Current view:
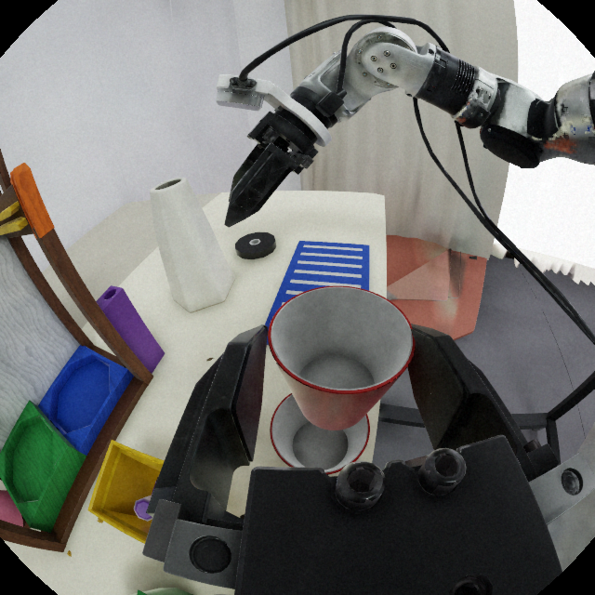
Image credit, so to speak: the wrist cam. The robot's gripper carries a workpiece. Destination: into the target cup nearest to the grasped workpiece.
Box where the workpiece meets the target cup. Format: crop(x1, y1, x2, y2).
crop(210, 280, 430, 500)
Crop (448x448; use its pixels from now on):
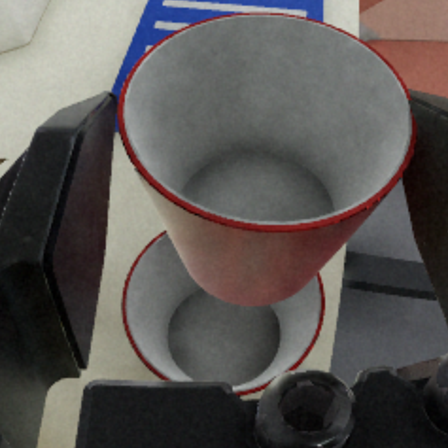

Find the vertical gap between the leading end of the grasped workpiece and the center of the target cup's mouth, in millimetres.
15.7

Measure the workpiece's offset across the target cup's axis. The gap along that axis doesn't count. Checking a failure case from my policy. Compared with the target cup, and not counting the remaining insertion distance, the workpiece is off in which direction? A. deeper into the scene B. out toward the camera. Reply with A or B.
A

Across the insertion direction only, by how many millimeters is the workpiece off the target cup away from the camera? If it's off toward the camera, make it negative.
+9.9 mm

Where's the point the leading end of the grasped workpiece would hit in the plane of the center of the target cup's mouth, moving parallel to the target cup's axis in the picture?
[249, 266]

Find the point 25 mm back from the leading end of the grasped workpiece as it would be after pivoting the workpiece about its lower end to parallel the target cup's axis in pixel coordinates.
[256, 191]

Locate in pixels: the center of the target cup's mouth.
[223, 299]

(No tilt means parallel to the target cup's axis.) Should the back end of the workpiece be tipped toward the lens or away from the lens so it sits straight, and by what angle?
Toward the lens, 5°

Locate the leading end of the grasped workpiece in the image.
[252, 242]

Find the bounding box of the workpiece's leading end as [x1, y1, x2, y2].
[179, 185, 322, 307]

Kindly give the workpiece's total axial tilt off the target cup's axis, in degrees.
5

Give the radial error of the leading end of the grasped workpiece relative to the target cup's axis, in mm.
12.0
